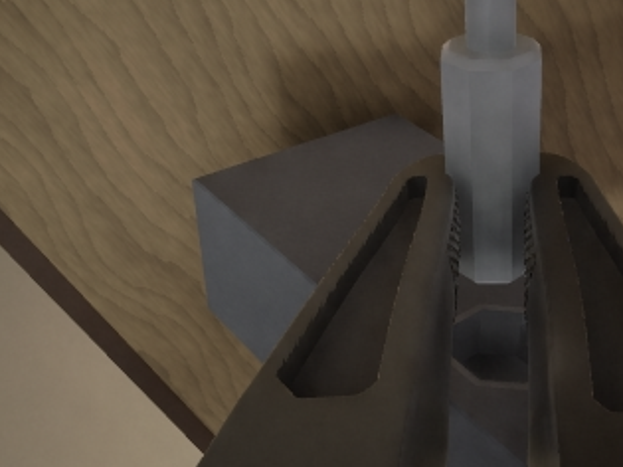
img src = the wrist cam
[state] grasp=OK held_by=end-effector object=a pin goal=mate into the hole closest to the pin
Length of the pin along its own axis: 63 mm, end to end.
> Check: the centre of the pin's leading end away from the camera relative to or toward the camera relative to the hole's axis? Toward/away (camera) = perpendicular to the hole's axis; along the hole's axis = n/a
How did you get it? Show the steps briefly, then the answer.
Leading end at (493, 262), hole at (502, 344)
Gap along the axis ≈ 20.0 mm
Pushed straight in, it lands at (481, 365)
Its miss has a component of 23.9 px toward the camera
Scale that way ≈ 4.38 px/mm
Offset = 23.9 / 4.38 = 5.5 mm
Answer: toward

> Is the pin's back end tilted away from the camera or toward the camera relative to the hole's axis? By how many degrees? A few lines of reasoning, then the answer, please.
Leading end at (493, 262)
30 mm back along its center line: (491, 58)
If it were straight, that would be at (518, 63)
The difference has a component of 2.7 px away from the camera
At about 3.31 px/mm, that's 2.7 / 3.31 = 0.8 mm
Its back end leans asin(0.8 / 30) = 2° that way, so its leading end points toward the camera
Answer: away, 2 degrees

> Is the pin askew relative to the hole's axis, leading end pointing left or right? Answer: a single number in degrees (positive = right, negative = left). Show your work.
Leading end at (493, 262)
30 mm back along its center line: (491, 58)
If it were straight, that would be at (518, 63)
The difference has a component of 27.4 px left
At about 8.28 px/mm, that's 27.4 / 8.28 = 3.3 mm
Its back end leans asin(3.3 / 30) = 6° that way, so its leading end points right
Answer: 6

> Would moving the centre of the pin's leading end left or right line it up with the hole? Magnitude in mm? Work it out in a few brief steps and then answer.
Leading end at (493, 262), hole at (502, 344)
Gap along the axis ≈ 20.0 mm
Pushed straight in, it lands at (481, 365)
Its miss has a component of 18.7 px left
Scale that way ≈ 6.36 px/mm
Offset = 18.7 / 6.36 = 2.9 mm
Answer: right, 2.9 mm

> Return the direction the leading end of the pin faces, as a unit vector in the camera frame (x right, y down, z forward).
[0.01, 0.84, 0.54]
